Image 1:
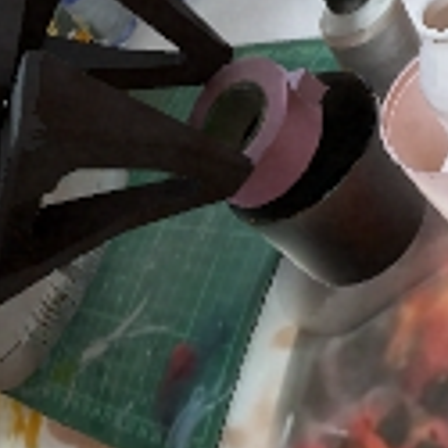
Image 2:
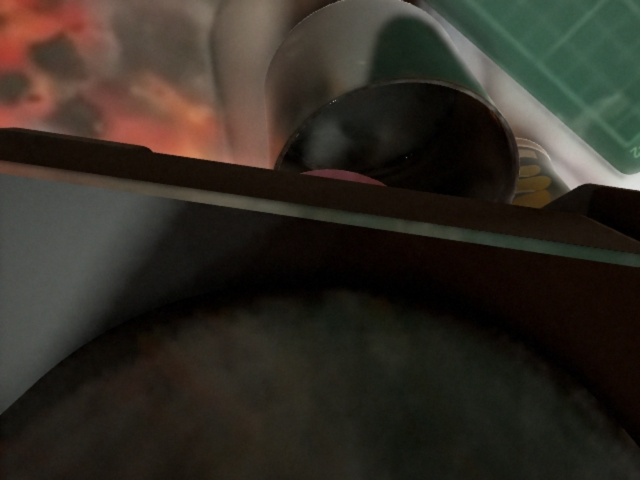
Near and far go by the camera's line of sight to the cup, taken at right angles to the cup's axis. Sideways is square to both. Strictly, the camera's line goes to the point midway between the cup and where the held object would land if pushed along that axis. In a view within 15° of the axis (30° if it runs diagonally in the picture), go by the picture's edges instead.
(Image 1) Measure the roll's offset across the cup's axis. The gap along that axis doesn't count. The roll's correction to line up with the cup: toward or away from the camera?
Away

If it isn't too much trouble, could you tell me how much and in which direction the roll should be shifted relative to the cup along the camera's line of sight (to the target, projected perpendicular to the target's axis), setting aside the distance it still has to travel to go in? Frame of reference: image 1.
17 mm away from the camera

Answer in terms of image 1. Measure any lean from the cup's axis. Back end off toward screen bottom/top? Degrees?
Toward screen bottom, 10.1°

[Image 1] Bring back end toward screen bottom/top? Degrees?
Toward screen top, 10.1°

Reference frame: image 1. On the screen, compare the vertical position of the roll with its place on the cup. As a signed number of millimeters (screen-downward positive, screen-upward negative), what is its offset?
+7 mm

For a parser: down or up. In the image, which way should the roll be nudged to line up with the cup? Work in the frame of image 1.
up

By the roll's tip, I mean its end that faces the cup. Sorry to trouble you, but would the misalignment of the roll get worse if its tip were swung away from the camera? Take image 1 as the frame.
Yes

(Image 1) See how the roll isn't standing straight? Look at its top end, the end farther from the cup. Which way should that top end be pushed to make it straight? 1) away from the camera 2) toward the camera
1

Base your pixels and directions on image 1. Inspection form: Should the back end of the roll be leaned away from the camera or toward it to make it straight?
The back end should be leaned 9.1° away from the camera.
